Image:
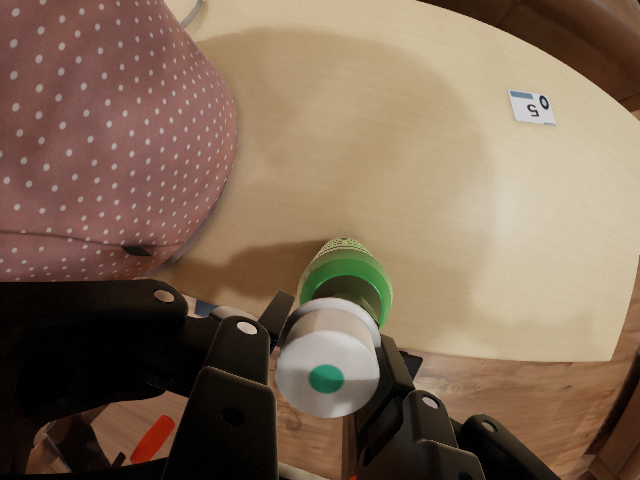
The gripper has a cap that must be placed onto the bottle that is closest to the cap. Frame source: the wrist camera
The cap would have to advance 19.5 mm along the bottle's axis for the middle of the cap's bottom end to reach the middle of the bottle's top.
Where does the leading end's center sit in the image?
(329, 344)
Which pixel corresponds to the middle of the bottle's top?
(346, 334)
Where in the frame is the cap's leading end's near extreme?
(331, 296)
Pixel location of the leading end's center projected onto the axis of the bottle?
(347, 355)
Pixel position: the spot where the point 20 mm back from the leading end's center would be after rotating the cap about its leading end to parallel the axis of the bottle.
(326, 372)
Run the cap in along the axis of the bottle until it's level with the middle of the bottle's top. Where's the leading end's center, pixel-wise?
(332, 325)
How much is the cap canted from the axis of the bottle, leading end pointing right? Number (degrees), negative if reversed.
0
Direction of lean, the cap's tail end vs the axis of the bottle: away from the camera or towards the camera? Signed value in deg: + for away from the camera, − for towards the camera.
0
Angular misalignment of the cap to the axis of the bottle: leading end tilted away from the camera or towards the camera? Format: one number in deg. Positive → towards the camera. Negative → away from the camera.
0
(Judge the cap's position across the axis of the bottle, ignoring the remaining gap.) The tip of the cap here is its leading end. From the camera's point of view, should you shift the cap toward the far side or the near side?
The far side
